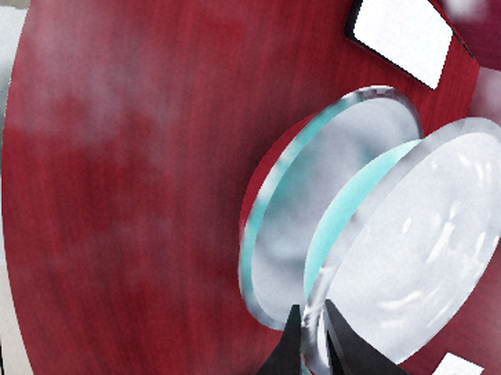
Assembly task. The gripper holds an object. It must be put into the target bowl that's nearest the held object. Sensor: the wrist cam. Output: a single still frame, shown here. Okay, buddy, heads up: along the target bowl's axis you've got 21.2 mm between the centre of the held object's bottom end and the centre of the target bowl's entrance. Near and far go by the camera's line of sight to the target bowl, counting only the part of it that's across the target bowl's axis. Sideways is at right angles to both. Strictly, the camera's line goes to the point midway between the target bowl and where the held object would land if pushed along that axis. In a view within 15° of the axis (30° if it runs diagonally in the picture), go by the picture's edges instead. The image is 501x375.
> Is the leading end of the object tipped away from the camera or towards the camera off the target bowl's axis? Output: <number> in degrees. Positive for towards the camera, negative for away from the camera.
-12
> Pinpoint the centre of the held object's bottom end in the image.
[381, 232]
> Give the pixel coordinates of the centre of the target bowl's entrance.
[355, 221]
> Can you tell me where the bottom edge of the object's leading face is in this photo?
[338, 295]
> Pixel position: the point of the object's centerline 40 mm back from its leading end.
[427, 263]
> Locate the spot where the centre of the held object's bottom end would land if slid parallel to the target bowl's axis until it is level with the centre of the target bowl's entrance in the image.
[356, 219]
